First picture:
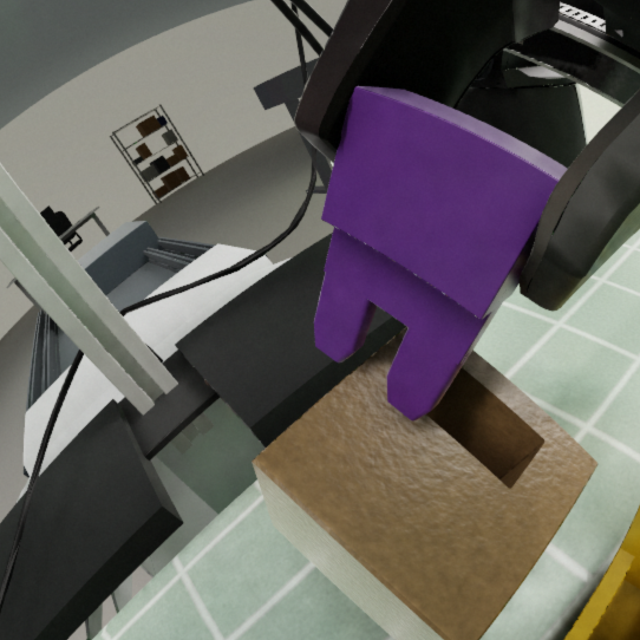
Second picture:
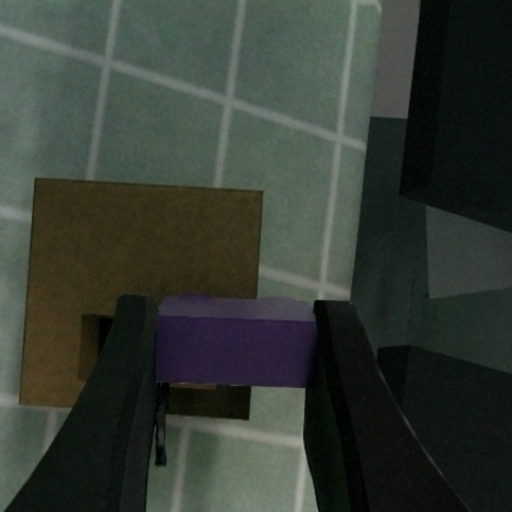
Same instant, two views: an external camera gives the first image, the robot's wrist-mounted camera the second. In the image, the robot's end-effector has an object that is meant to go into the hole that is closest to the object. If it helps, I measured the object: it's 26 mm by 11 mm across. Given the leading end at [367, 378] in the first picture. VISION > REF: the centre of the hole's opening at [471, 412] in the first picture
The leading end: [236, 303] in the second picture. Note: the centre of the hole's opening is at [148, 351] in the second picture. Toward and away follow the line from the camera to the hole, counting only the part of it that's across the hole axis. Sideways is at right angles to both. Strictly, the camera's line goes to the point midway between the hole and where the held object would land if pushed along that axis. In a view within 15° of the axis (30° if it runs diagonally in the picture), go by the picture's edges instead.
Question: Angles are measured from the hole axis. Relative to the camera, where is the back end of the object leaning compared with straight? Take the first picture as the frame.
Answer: Away from the camera
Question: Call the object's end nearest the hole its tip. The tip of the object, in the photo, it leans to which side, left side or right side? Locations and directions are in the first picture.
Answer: left
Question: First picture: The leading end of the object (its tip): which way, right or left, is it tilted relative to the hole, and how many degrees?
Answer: Left, 3.1°
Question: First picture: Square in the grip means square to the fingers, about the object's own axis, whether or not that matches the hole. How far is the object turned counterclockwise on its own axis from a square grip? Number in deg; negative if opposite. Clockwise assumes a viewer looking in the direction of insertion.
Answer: -1.4
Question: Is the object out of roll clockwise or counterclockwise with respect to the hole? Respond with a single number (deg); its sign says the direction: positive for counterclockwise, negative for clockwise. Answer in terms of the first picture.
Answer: +1.5
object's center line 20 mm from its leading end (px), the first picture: [402, 291]
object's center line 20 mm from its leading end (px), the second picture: [235, 321]
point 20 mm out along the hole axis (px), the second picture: [140, 352]
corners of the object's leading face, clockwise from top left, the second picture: [178, 292], [294, 296], [293, 315], [178, 311]
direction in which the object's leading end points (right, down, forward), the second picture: [0.05, -0.17, 0.98]
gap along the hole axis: 3 mm
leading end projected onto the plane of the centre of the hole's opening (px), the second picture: [236, 304]
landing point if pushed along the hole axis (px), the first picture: [365, 387]
